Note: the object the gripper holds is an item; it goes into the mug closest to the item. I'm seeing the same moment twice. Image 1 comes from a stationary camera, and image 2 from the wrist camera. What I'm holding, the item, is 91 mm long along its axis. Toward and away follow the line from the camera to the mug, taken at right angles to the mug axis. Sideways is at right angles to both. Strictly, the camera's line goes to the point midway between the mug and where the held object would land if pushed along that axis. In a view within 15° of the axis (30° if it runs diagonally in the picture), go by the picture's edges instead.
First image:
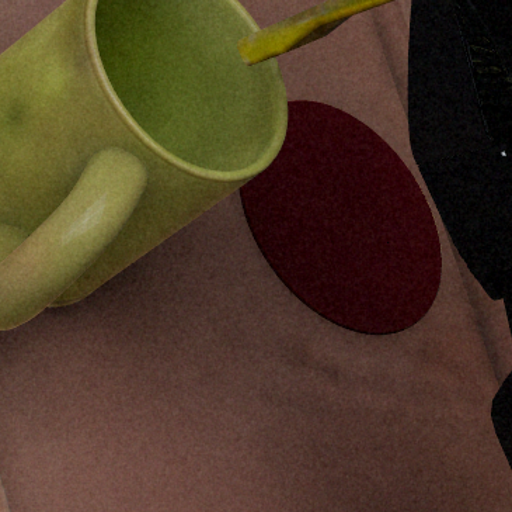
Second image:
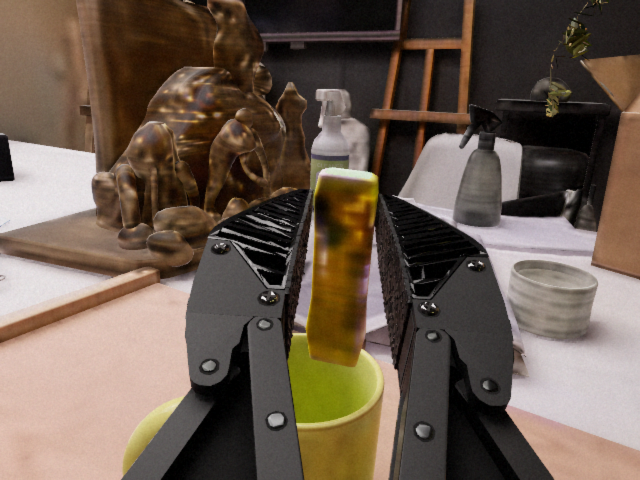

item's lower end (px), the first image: [257, 47]
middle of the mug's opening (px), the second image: [304, 371]
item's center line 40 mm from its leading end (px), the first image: [356, 8]

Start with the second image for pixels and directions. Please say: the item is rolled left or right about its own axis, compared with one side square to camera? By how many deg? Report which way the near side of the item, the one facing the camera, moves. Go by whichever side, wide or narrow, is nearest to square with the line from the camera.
left, 9°
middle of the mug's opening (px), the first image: [190, 64]

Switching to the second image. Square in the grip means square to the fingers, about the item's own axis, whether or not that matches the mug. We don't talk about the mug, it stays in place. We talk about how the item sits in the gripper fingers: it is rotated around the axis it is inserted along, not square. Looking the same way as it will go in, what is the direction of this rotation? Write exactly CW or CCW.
CW

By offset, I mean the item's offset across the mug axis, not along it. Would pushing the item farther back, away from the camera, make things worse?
No
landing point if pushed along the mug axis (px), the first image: [230, 68]

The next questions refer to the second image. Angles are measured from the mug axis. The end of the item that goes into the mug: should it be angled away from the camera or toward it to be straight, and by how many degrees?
Toward the camera, 12°

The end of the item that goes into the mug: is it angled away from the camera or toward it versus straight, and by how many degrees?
Away from the camera, 12°
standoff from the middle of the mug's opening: 14 mm
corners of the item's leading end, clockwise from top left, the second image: [312, 347], [358, 356], [355, 370], [308, 360]
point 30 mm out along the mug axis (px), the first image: [251, 18]
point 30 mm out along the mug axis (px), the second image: [305, 317]
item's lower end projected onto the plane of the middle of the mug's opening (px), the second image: [332, 383]
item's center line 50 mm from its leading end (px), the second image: [340, 269]
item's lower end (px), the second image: [333, 358]
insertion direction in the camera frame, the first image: [-0.61, 0.43, 0.66]
